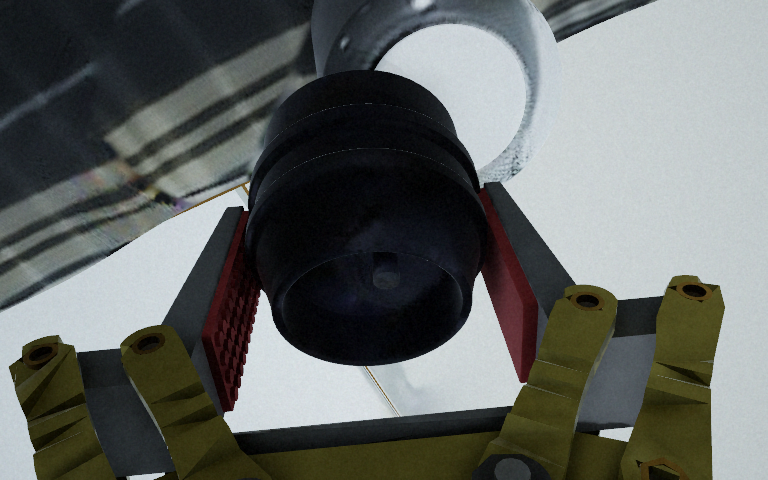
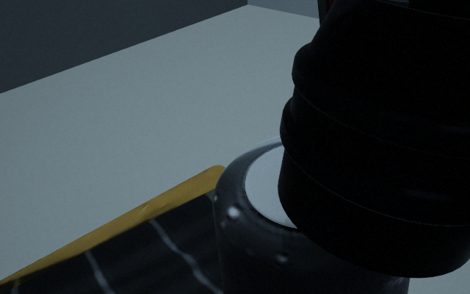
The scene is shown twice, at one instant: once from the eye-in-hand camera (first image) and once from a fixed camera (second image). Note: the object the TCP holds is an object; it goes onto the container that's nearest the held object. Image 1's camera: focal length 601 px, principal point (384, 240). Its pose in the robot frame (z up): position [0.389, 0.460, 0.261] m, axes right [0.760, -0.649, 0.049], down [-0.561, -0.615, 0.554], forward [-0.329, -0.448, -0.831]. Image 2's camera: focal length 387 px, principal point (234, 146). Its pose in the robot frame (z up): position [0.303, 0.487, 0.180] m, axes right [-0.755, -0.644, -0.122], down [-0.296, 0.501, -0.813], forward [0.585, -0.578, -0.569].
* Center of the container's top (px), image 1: (445, 106)
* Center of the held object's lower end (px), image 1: (361, 154)
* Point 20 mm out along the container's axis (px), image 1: (455, 131)
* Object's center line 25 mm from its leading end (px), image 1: (365, 210)
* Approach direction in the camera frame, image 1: [-0.05, -0.55, 0.83]
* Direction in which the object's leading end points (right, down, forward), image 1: [-0.07, -0.73, 0.68]
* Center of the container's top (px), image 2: (309, 179)
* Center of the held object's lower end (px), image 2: (371, 202)
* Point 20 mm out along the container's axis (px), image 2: (308, 136)
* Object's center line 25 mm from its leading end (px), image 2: (396, 133)
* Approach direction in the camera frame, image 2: [0.12, 0.81, 0.57]
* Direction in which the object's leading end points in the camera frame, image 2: [-0.10, 0.85, 0.52]
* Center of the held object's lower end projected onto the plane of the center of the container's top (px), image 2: (369, 223)
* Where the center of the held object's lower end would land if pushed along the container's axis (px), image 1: (361, 141)

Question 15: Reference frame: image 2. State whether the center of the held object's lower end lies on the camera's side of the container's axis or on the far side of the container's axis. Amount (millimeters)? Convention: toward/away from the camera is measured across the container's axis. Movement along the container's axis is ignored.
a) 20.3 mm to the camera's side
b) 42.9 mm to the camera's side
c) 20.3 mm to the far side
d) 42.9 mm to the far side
a

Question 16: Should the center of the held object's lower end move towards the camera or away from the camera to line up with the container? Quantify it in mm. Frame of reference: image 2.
20.3 mm away

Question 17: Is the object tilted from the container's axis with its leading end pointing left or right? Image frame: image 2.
Left

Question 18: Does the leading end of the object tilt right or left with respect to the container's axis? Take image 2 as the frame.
Left

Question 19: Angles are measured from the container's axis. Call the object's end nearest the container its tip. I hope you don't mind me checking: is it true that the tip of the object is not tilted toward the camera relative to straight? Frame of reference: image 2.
No

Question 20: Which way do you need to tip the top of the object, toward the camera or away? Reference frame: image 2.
toward
